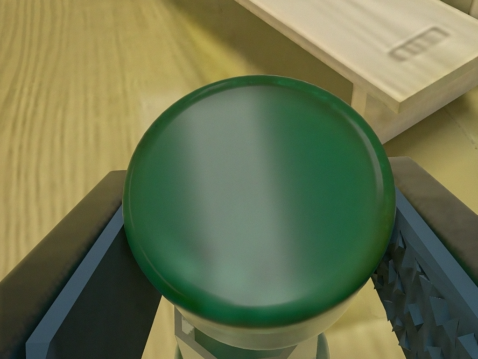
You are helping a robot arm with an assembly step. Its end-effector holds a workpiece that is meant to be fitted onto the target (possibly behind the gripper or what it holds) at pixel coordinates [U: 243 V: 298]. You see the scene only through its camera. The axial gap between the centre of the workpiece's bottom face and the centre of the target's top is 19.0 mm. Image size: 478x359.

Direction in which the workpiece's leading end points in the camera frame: [0.06, 0.42, 0.91]
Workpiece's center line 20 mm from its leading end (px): [257, 193]
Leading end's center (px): [261, 241]
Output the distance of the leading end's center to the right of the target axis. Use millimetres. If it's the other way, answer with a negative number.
4.2
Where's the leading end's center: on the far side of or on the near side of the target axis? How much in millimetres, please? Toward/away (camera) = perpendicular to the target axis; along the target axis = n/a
Near side, 0.6 mm
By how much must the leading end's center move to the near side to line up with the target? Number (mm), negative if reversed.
-0.6
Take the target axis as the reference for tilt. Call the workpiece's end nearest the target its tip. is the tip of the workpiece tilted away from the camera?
yes
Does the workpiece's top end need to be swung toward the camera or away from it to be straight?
The top end needs to be swung away from the camera.
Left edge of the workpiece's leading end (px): [157, 252]
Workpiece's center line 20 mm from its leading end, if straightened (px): [256, 157]
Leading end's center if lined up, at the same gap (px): [236, 241]
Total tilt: 17°
